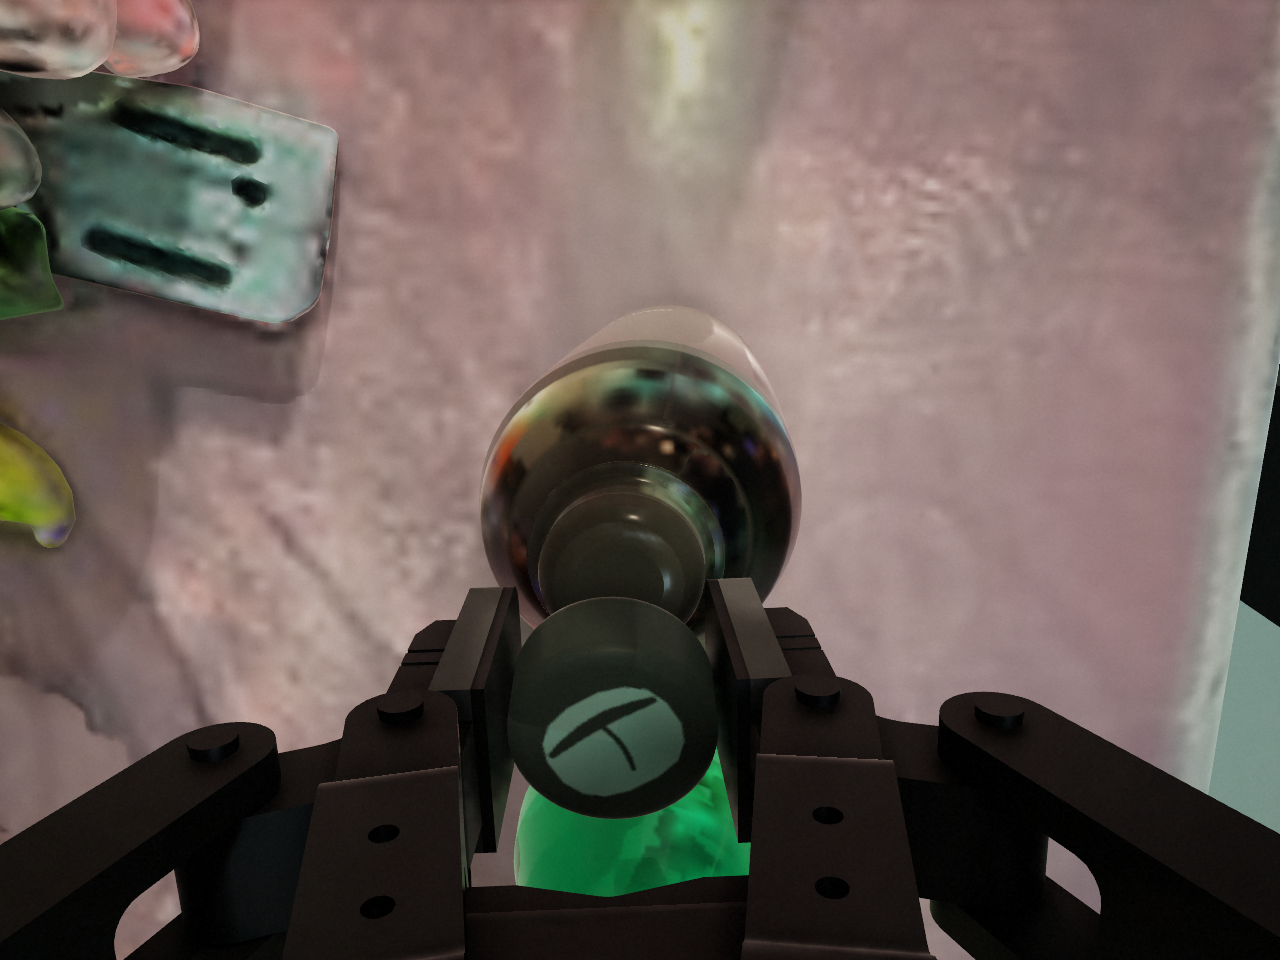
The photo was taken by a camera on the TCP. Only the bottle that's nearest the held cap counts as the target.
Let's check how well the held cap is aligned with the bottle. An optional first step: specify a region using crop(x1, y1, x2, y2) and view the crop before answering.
crop(370, 470, 780, 880)
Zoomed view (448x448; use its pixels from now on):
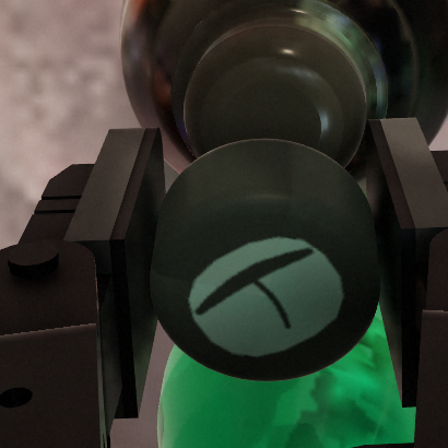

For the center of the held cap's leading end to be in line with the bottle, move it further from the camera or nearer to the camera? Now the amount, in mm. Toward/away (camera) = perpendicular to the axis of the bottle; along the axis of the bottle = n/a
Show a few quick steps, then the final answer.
Leading end at x=266, y=226, bottle at x=271, y=128
Gap along the axis ≈ 5.0 mm
Pushed straight on, it lands at x=269, y=211
Its miss has a component of 81.6 px further from the camera
Scale that way ≈ 6.66 px/mm
Offset = 81.6 / 6.66 = 12.3 mm
Answer: Nearer, 12.3 mm

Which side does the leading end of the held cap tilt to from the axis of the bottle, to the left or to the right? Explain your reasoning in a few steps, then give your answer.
Leading end at x=266, y=226
10 mm back along its center line: x=267, y=271
If it were straight, that would be at x=261, y=260
The difference has a component of 7.6 px to the right
At about 7.81 px/mm, that's 7.6 / 7.81 = 1.0 mm
Its tail end leans asin(1.0 / 10) = 6° that way, so its leading end points to the left
Answer: Left

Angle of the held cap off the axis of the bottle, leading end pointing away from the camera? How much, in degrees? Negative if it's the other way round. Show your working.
Leading end at x=266, y=226
10 mm back along its center line: x=267, y=271
If it were straight, that would be at x=261, y=260
The difference has a component of 9.9 px further from the camera
At about 7.1 px/mm, that's 9.9 / 7.1 = 1.4 mm
Its tail end leans asin(1.4 / 10) = 8° that way, so its leading end points nearer to the camera
Answer: -8
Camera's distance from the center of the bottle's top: 15.2 cm
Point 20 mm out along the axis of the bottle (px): x=260, y=187
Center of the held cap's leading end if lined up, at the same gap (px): x=268, y=141
